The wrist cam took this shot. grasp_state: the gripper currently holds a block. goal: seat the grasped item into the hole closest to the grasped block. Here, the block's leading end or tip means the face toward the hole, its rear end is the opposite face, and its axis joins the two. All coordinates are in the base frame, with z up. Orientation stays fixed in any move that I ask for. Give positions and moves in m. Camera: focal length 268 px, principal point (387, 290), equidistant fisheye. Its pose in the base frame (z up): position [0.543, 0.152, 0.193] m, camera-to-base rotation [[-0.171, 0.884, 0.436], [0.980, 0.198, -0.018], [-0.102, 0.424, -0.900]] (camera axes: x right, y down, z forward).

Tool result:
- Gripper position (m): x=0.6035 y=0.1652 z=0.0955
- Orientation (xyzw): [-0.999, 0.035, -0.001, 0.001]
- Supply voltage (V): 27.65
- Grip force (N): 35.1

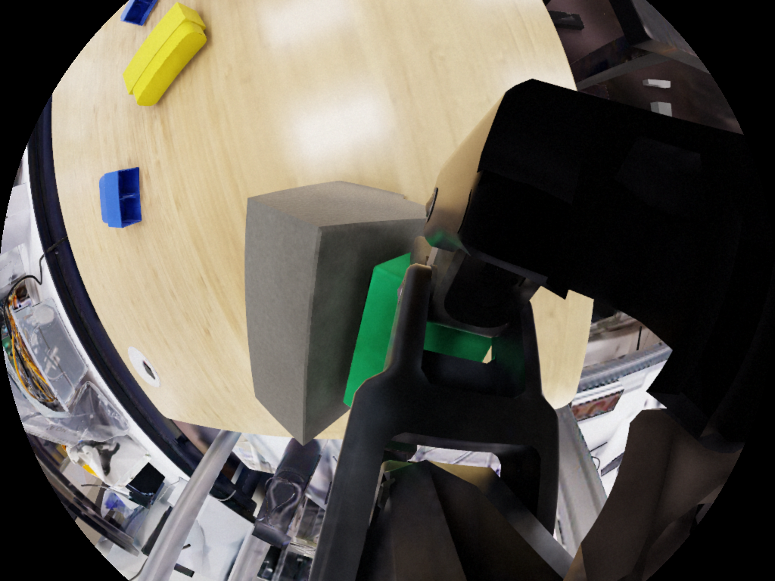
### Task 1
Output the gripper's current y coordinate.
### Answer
0.1652

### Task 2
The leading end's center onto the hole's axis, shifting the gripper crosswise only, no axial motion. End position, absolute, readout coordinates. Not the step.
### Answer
x=0.6124 y=0.1698 z=0.0861
